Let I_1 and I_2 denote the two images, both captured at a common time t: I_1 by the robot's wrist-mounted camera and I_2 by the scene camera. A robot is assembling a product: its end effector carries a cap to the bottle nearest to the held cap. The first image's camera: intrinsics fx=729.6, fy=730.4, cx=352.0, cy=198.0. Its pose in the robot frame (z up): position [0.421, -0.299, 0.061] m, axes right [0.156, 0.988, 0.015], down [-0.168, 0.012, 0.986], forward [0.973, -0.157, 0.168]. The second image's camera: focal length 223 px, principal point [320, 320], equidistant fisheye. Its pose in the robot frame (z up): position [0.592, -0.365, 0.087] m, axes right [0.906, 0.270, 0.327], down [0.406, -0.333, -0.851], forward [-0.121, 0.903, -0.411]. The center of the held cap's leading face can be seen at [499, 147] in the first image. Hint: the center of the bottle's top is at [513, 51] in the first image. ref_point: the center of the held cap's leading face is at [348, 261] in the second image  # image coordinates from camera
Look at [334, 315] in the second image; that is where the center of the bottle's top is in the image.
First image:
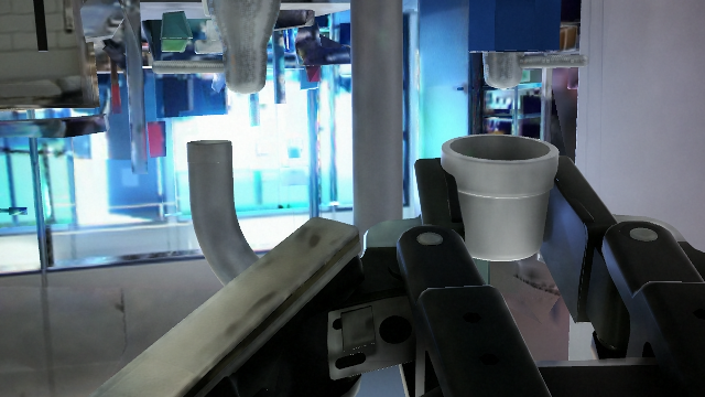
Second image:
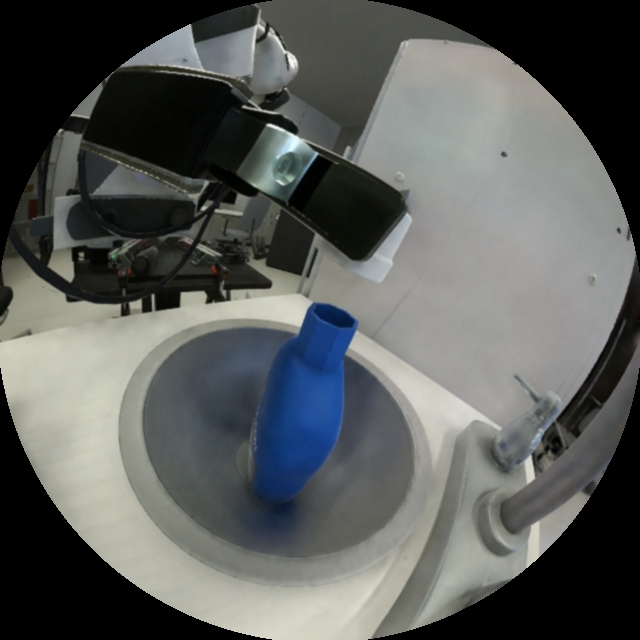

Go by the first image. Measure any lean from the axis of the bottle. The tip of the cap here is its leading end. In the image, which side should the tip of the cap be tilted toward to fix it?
Left
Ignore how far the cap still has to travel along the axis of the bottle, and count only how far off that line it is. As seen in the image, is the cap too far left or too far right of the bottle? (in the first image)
Too far left
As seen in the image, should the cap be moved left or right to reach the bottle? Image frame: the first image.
Right
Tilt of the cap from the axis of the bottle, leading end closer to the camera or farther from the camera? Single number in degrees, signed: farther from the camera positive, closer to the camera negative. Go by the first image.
-8.7
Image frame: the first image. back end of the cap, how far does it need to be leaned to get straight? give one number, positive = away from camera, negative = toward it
-8.7°
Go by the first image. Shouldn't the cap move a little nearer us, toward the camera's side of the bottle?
No
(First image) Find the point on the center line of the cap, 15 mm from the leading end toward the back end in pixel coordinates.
[495, 211]
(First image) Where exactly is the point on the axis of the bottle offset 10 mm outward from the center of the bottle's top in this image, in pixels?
[512, 98]
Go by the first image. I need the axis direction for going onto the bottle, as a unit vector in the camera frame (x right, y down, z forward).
[-0.01, -0.99, -0.17]
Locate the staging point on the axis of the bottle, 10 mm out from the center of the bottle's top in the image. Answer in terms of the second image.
[344, 290]
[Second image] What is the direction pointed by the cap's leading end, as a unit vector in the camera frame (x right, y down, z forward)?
[-0.45, 0.77, 0.45]
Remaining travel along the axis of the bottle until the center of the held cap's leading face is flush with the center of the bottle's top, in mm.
20.5 mm
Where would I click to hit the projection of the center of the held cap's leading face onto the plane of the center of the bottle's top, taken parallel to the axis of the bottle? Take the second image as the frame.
[327, 315]
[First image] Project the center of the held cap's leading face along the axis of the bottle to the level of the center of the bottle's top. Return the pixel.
[501, 51]
